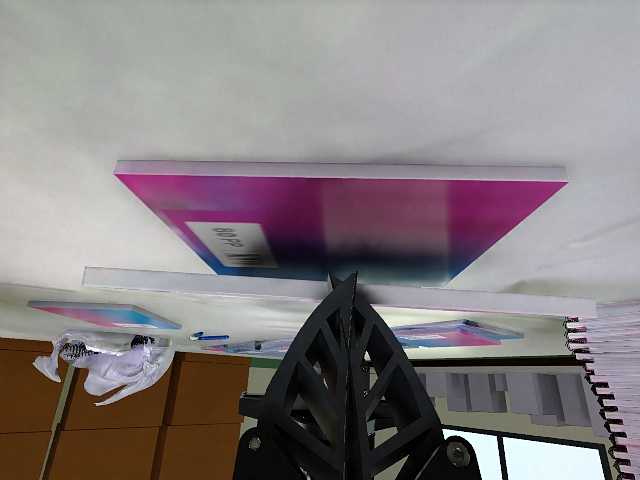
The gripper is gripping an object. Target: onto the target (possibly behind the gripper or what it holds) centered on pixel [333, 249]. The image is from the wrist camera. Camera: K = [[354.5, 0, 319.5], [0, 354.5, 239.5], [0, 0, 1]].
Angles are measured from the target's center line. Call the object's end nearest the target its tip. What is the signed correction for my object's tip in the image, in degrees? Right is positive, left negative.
-2°
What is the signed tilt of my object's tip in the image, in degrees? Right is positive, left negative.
2°
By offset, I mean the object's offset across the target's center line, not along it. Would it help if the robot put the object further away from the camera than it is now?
Yes
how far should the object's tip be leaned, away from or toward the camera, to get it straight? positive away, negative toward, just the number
+11°
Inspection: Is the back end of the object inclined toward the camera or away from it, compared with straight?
The back end is inclined 11° away from the camera.
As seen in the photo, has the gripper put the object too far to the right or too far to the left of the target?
It has put it too far to the left.
